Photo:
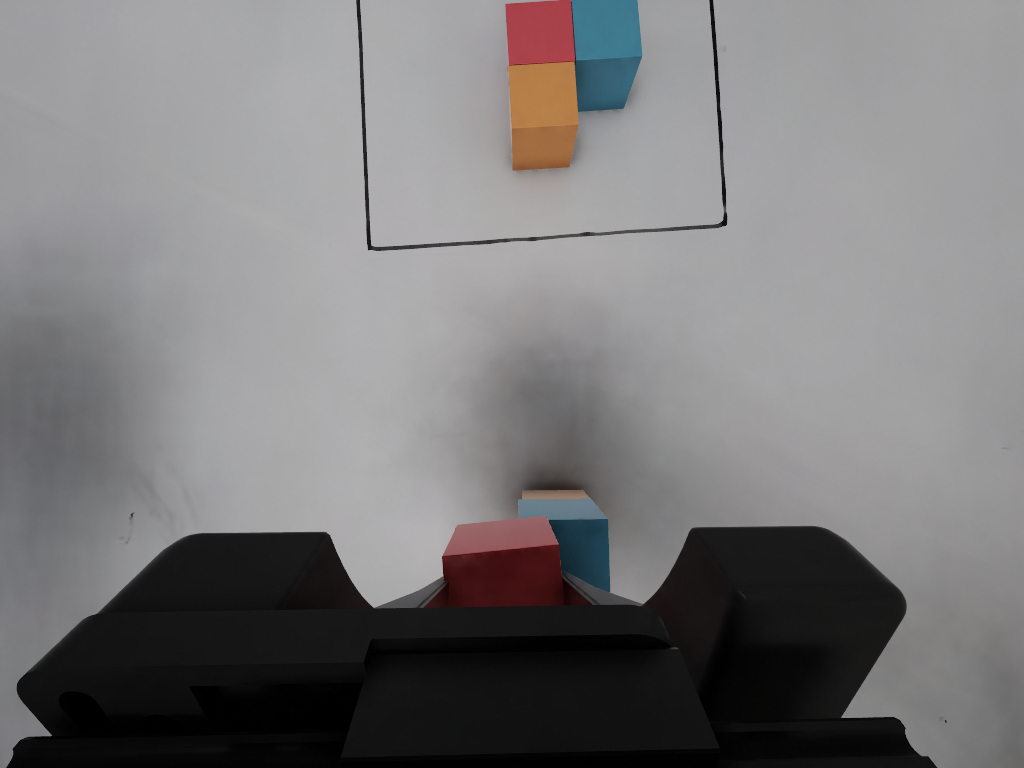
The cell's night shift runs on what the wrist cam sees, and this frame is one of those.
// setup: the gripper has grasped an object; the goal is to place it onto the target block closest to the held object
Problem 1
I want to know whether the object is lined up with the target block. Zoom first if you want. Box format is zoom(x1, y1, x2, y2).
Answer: zoom(400, 390, 730, 720)
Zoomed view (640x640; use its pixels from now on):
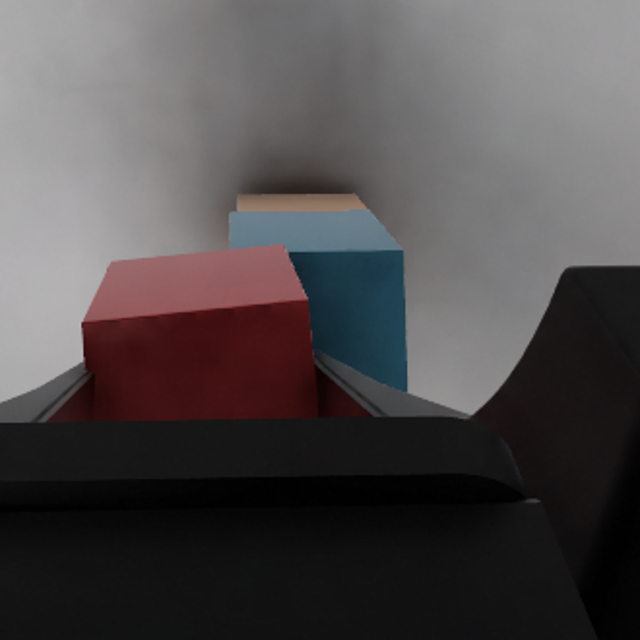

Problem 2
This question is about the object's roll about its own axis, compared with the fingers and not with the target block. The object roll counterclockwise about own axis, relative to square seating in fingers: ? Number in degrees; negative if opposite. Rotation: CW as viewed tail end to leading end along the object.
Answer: 5

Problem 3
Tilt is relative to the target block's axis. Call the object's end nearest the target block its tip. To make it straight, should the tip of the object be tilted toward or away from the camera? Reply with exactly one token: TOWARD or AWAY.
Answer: TOWARD

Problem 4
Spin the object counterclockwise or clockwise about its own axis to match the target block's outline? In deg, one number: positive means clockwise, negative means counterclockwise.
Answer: 4

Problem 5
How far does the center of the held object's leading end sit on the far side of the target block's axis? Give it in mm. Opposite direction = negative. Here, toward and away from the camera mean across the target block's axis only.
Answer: -3.1

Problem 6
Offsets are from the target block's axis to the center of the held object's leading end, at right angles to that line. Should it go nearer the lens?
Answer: No

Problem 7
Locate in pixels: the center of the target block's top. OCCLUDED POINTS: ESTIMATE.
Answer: [319, 340]

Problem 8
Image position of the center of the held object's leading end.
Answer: [205, 342]

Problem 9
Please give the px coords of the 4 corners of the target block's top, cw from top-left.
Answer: [229, 251], [404, 249], [410, 431], [232, 433]

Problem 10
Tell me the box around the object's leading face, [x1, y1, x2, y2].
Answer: [110, 243, 302, 445]

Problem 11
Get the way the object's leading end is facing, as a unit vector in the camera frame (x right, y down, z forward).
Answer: [-0.02, 0.10, 0.99]

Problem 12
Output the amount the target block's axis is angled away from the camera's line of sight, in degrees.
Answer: 23

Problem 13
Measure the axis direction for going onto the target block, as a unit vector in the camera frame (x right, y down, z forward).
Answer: [0.01, 0.07, 1.00]

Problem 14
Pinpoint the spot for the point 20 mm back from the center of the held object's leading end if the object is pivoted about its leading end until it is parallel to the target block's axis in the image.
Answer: [202, 384]

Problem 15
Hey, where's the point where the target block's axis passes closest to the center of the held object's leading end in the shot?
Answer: [320, 344]

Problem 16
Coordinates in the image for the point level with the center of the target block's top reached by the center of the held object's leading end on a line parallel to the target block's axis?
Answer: [205, 339]
